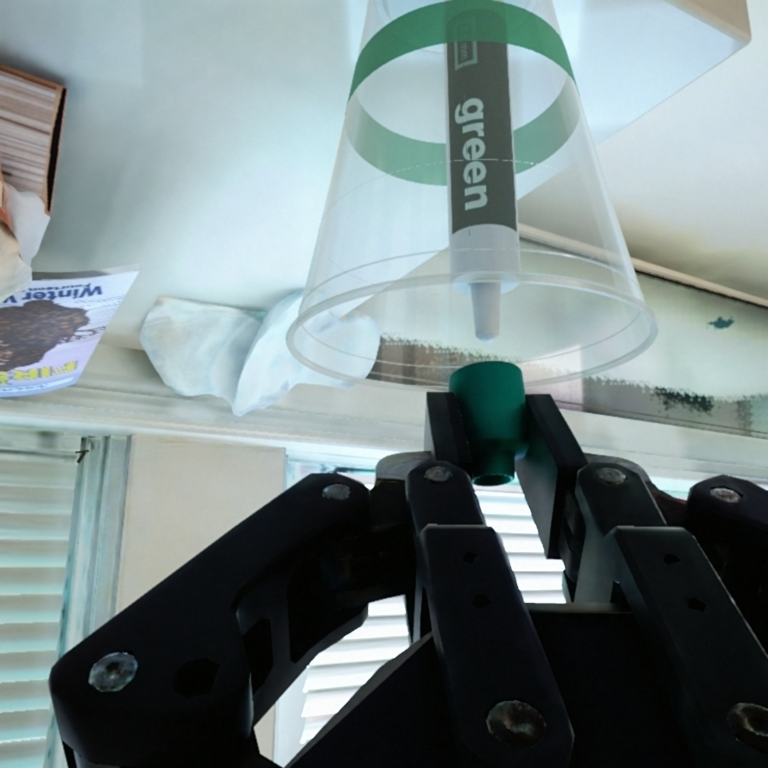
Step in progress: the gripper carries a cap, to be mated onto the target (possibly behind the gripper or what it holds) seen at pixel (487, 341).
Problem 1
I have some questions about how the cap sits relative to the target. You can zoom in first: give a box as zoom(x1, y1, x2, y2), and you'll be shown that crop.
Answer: zoom(360, 310, 550, 500)
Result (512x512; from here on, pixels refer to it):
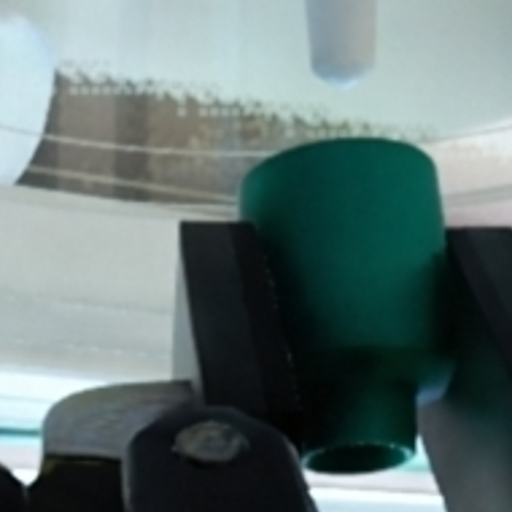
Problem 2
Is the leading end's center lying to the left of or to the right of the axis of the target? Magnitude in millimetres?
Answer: 1.0 mm left
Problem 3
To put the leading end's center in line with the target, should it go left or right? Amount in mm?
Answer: 1.0 mm right
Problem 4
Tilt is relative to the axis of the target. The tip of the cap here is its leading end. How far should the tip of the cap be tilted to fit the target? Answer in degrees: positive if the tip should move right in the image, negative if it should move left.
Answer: +2°
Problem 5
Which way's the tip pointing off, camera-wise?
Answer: Away from the camera.
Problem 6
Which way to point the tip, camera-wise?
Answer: Toward the camera.
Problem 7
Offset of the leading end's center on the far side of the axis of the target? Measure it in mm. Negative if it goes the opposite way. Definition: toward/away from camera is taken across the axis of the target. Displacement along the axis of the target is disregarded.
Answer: +1.2
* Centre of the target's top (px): [343, 85]
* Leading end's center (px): [335, 176]
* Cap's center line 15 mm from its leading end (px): [346, 327]
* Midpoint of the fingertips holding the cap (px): [336, 321]
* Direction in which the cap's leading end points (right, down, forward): [0.00, -0.90, 0.44]
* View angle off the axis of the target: 72 deg
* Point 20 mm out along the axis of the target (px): [351, 297]
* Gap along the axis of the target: 8.4 mm
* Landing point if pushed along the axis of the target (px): [332, 89]
